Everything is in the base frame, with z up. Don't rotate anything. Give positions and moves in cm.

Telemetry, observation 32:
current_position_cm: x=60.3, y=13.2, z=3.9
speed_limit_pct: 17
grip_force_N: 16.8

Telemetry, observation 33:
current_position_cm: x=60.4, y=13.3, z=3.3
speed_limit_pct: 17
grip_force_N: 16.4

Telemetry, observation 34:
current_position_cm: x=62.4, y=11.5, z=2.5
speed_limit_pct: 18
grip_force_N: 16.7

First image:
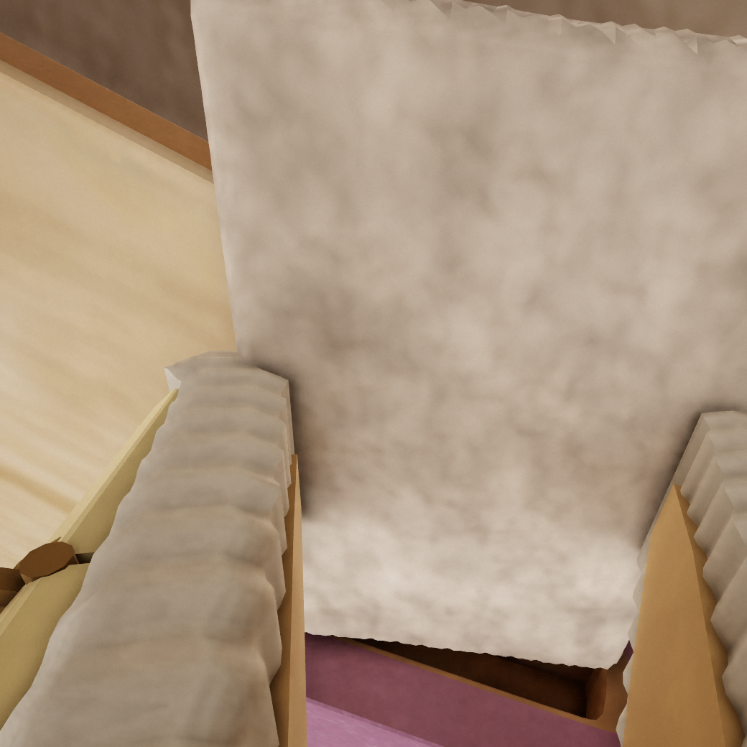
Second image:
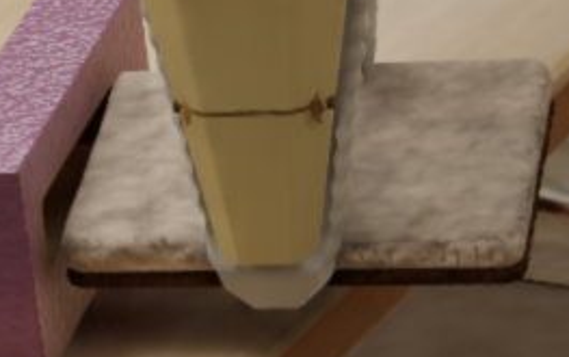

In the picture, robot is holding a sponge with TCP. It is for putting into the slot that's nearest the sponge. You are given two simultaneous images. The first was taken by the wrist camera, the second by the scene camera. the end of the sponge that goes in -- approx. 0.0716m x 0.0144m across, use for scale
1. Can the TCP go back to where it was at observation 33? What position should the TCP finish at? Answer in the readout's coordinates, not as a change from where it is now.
x=60.4, y=13.3, z=3.3
